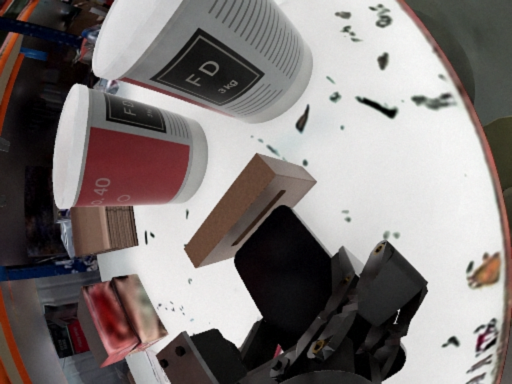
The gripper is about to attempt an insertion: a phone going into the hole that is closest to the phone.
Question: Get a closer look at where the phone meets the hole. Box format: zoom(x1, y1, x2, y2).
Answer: zoom(150, 130, 370, 350)
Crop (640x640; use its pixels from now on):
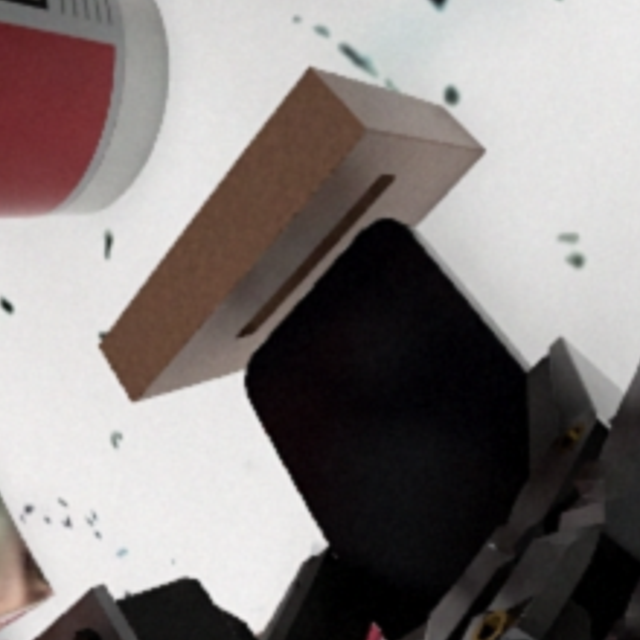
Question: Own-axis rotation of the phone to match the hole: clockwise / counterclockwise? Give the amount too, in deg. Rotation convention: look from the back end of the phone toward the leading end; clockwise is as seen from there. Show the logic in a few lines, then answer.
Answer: Across its leading end, its midline runs from (253, 360) to (379, 219)
Matched to the hole, that would run from (259, 361) to (373, 218)
So it's rolled about 5° clockwise
Answer: Counterclockwise, 5°
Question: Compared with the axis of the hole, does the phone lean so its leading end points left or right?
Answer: Right
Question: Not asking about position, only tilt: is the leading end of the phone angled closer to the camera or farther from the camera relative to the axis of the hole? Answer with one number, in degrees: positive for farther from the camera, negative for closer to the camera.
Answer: +16
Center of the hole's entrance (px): (311, 262)
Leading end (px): (313, 294)
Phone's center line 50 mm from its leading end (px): (396, 422)
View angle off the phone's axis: 58°
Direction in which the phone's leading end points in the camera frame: [-0.45, -0.61, 0.65]
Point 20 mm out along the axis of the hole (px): (349, 311)
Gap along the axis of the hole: 8.9 mm
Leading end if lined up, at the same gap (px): (327, 284)
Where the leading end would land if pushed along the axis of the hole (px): (296, 273)
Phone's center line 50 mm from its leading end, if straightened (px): (413, 422)
